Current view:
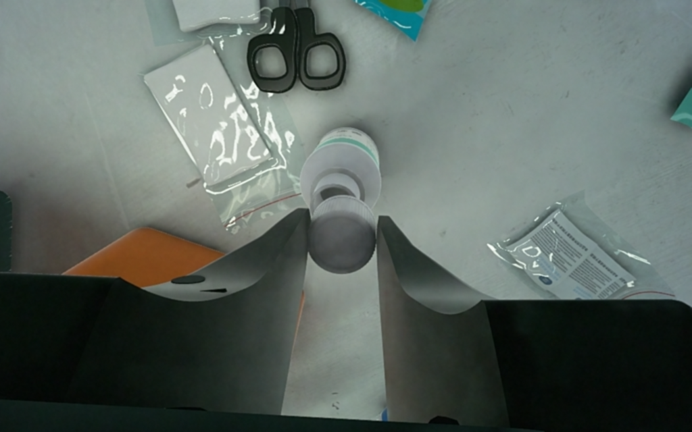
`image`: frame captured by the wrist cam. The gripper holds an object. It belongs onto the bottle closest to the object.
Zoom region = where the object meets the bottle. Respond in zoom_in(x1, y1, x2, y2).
zoom_in(290, 150, 410, 270)
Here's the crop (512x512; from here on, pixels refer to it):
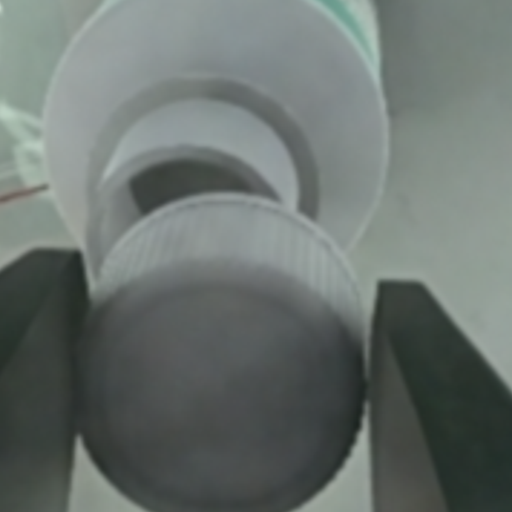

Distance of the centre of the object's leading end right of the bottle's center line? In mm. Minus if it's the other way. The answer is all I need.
5.8

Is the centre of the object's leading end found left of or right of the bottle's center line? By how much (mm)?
5.8 mm right

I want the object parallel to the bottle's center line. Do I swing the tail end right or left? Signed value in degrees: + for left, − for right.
0

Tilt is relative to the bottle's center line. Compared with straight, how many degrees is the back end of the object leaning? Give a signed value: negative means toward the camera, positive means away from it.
-3°

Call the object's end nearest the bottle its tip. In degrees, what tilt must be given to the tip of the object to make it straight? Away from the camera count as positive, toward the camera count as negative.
-3°

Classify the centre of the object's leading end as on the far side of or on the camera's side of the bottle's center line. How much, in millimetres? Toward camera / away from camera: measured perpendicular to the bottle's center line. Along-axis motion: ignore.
2.8 mm to the far side

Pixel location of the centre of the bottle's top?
(188, 245)

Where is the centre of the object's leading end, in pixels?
(227, 324)

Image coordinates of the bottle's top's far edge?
(168, 339)

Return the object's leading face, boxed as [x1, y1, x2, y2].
[91, 192, 364, 449]

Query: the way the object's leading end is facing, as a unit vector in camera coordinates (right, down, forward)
[0.04, -0.32, 0.95]

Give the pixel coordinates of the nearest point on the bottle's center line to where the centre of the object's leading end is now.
(177, 287)

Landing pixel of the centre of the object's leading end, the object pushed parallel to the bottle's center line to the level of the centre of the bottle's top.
(235, 279)
